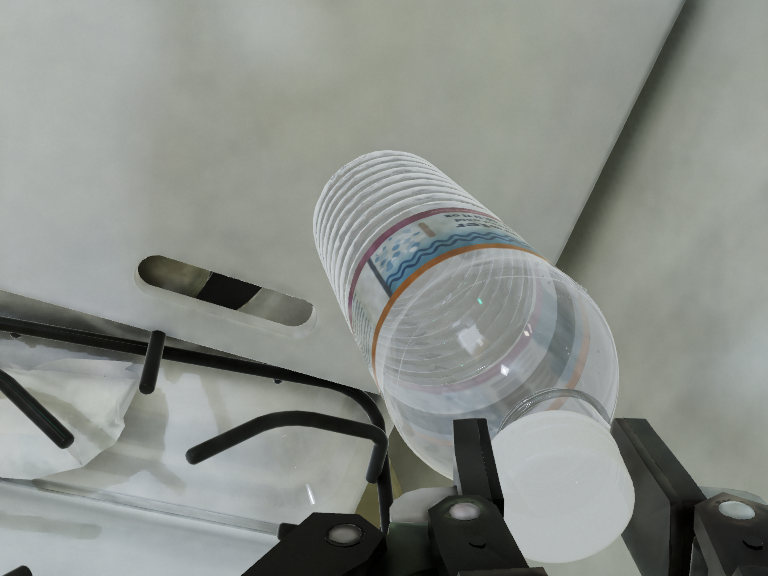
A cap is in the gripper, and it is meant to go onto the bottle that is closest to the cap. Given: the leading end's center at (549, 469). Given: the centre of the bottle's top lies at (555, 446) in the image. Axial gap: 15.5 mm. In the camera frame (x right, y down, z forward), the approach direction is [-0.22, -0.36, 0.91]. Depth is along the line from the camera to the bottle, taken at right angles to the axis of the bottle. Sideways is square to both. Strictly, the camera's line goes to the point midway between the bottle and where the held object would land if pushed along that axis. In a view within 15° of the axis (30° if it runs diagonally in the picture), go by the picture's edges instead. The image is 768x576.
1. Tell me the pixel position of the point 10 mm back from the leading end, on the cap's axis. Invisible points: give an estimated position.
(560, 501)
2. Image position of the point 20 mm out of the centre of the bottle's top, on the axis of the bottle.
(596, 499)
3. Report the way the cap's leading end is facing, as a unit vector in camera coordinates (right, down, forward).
[-0.02, -0.41, 0.91]
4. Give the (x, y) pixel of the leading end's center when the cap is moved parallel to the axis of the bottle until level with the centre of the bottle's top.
(521, 429)
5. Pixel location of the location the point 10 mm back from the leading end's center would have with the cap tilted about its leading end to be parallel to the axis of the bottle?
(570, 499)
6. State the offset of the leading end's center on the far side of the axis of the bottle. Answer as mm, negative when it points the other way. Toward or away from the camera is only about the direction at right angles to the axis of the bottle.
-9.5
